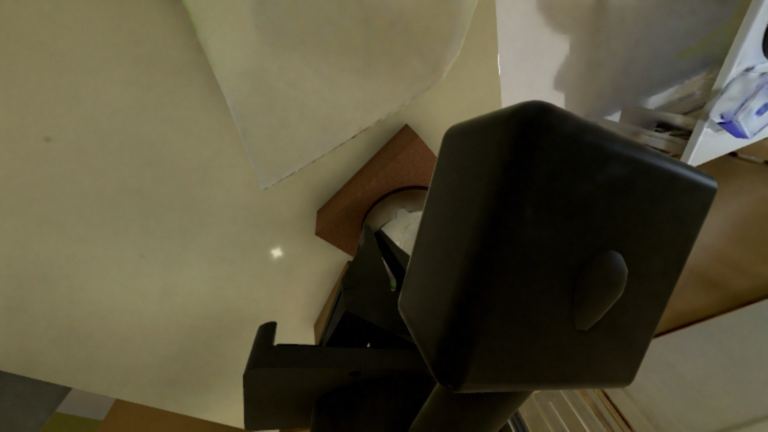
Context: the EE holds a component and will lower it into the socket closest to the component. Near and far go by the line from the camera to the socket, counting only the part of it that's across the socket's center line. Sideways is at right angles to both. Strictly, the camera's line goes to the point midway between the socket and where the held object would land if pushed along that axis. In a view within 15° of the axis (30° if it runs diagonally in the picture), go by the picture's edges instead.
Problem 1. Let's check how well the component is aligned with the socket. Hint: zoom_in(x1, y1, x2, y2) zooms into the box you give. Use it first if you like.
zoom_in(330, 150, 520, 340)
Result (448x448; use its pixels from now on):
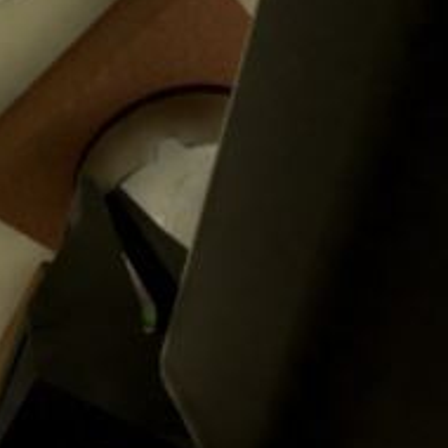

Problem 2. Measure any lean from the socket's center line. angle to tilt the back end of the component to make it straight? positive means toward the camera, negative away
-3°

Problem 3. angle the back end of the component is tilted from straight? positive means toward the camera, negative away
+3°

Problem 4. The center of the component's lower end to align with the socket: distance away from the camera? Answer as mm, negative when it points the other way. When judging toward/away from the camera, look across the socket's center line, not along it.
0

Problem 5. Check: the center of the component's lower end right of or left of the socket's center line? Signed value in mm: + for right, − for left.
-1

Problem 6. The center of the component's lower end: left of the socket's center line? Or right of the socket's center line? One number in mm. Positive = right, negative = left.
-1

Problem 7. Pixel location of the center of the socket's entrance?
x=183, y=182

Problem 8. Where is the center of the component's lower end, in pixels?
x=185, y=191

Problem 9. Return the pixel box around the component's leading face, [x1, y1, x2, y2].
[74, 91, 292, 271]

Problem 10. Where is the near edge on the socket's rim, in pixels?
x=146, y=95

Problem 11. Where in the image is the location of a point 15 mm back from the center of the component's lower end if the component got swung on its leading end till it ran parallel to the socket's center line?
x=196, y=218

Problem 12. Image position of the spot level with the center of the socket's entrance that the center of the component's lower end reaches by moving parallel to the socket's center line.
x=181, y=182
